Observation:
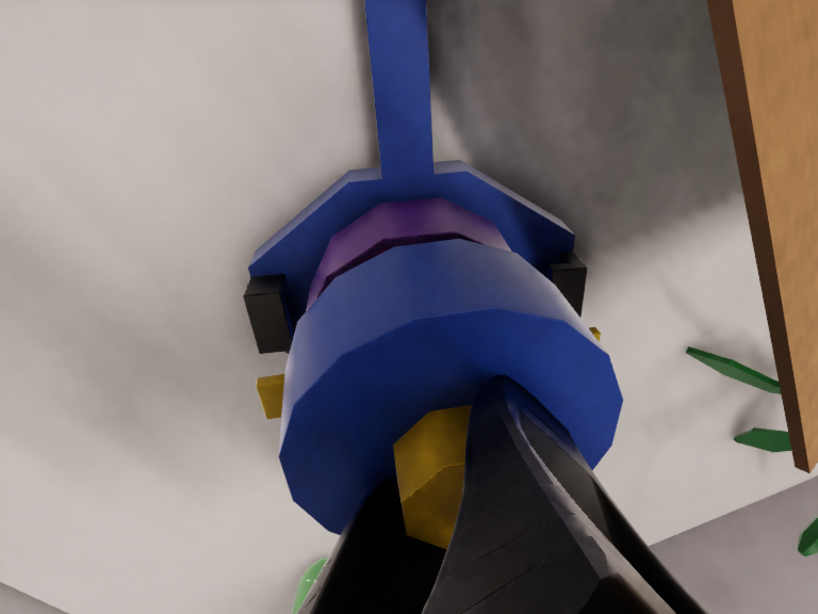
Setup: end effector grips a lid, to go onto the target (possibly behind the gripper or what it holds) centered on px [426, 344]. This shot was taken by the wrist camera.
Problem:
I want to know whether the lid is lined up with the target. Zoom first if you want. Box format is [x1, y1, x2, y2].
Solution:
[160, 104, 670, 614]
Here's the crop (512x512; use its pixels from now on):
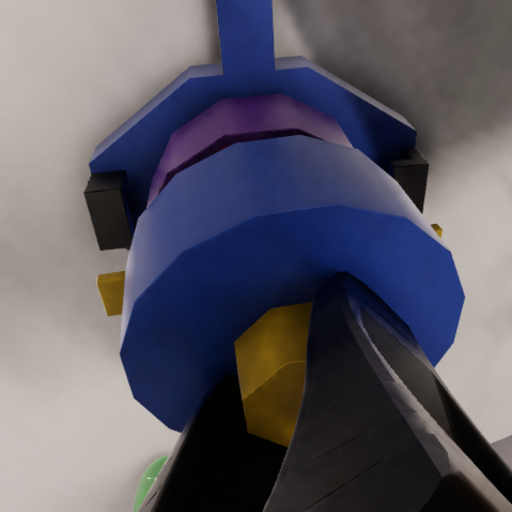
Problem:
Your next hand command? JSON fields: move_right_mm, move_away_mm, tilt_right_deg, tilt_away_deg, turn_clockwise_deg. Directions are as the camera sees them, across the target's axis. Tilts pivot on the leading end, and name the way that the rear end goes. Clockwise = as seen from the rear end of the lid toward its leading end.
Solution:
{"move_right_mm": -0.4, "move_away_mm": -2.7, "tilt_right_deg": -4, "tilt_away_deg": -3, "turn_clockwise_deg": 0}
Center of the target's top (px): (267, 241)
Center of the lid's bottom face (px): (273, 264)
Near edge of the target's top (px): (245, 130)
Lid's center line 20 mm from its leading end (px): (291, 325)
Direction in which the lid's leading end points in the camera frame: [-0.15, -0.55, 0.82]
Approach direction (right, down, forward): [-0.08, -0.52, 0.85]
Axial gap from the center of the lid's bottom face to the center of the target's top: 6.4 mm
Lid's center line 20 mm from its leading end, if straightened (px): (285, 322)
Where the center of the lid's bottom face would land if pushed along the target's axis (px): (270, 249)
